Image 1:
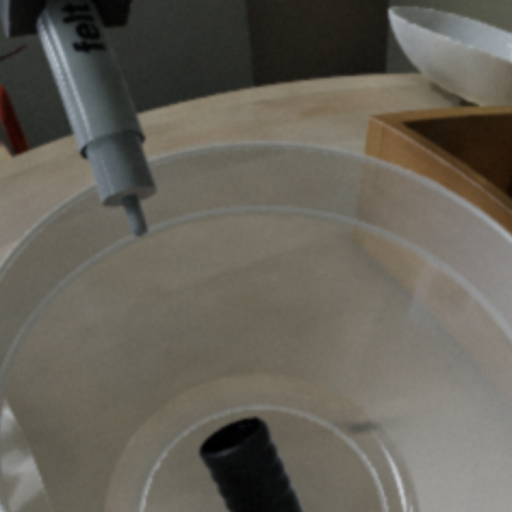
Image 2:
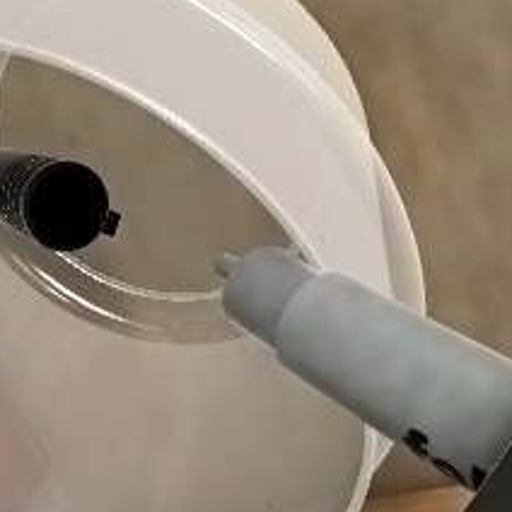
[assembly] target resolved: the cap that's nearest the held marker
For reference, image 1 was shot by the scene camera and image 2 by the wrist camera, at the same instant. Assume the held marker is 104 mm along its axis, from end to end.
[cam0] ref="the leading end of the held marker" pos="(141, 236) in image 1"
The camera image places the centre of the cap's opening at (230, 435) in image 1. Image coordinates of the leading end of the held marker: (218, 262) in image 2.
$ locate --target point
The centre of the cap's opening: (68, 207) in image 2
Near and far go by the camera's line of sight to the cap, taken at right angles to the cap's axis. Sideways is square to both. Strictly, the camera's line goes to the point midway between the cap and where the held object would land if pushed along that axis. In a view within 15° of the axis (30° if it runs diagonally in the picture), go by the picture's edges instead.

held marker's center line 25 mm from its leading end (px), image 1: (100, 107)
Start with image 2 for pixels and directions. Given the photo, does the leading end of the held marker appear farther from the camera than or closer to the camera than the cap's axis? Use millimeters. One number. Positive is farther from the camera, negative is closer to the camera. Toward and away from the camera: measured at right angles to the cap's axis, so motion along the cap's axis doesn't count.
5.1
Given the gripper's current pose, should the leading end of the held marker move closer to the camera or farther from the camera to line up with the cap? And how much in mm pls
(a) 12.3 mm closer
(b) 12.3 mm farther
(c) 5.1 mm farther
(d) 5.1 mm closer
d
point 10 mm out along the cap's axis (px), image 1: (203, 381)
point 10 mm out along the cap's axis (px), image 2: (93, 217)
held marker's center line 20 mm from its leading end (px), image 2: (341, 338)
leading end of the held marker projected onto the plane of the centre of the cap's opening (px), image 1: (242, 420)
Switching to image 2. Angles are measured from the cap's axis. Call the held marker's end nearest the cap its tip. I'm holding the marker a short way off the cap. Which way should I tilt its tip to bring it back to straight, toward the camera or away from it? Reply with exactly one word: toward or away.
away
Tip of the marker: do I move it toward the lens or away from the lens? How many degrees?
Away from the lens, 12°
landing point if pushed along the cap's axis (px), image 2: (100, 220)
